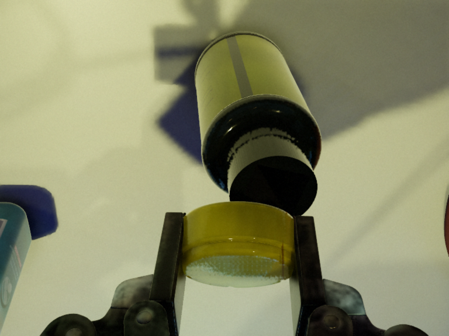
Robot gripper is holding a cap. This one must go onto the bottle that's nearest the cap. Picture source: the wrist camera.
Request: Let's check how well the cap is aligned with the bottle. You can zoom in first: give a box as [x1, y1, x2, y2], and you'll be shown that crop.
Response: [90, 56, 370, 336]
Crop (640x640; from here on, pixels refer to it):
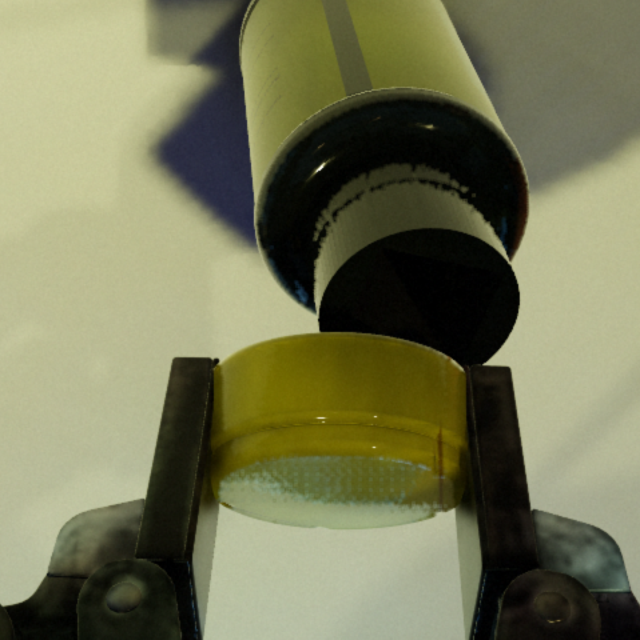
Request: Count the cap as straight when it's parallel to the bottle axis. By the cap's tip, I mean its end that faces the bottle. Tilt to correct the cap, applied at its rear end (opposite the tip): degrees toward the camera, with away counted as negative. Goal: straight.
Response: 25°
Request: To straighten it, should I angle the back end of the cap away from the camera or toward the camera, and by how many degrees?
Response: Toward the camera, 25 degrees
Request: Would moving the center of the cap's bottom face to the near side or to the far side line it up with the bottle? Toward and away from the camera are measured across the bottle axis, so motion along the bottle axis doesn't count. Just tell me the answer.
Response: near side
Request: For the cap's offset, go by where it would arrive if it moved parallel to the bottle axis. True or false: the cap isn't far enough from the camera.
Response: False
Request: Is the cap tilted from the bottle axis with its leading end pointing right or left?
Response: right
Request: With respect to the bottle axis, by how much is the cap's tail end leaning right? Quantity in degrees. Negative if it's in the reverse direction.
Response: -11
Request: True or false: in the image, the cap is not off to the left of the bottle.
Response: False
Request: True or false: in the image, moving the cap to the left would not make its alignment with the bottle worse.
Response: False
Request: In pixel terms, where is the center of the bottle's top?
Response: (419, 312)
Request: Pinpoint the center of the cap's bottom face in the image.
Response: (338, 387)
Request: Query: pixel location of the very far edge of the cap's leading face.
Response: (363, 431)
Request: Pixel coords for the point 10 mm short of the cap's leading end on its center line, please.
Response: (338, 449)
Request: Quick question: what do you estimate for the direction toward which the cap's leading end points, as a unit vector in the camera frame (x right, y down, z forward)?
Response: [0.02, -0.87, 0.49]
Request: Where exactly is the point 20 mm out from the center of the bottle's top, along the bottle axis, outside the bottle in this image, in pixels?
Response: (442, 396)
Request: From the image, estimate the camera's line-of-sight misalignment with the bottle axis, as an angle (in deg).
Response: 39
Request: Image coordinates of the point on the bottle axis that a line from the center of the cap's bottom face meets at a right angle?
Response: (430, 353)
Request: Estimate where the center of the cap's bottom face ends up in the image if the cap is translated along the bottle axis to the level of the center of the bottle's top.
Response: (331, 344)
